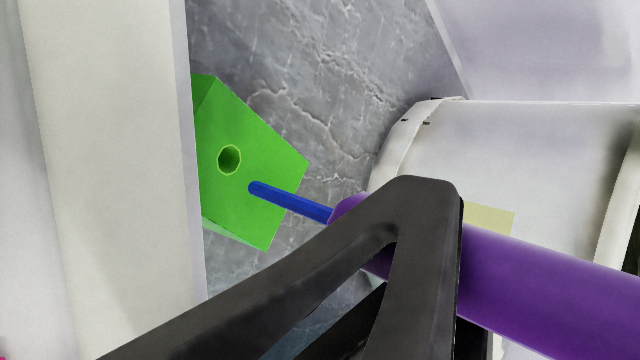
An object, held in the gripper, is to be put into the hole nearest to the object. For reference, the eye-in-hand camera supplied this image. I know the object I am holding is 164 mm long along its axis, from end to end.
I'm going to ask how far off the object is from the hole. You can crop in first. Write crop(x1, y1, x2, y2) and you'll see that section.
crop(180, 100, 330, 250)
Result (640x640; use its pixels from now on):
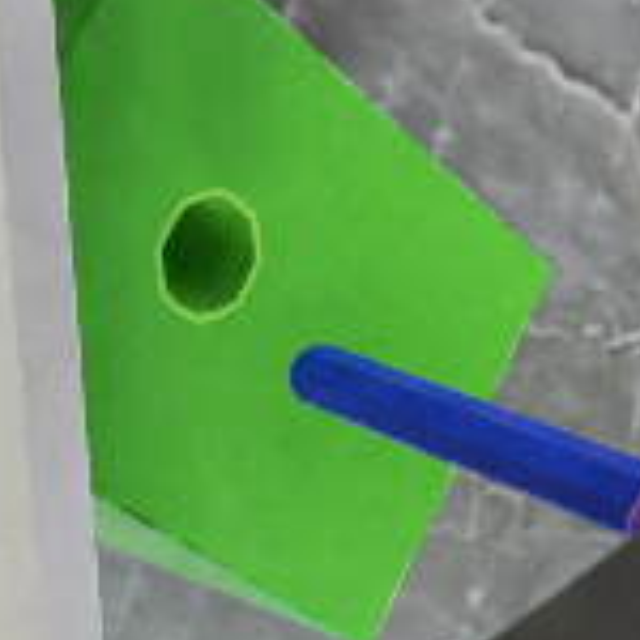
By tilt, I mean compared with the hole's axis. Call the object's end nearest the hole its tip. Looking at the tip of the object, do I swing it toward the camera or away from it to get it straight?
Toward
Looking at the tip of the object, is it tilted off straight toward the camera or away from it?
Away
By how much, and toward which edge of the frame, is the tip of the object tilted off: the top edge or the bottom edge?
3° toward the top edge
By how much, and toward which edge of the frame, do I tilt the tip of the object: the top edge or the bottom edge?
3° toward the bottom edge
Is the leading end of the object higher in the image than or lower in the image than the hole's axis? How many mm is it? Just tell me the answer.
6.8 mm lower
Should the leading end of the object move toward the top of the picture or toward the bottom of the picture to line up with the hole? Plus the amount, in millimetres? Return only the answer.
6.8 mm up
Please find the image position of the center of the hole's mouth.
(209, 255)
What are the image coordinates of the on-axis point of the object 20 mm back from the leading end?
(462, 431)
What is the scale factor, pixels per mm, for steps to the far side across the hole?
9.3
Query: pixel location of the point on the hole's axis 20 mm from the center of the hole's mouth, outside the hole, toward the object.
(380, 299)
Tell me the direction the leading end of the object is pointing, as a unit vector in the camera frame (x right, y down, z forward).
[-0.66, -0.21, 0.72]
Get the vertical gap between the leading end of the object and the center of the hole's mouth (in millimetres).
14.2
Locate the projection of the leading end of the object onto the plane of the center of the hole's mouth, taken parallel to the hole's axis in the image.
(185, 334)
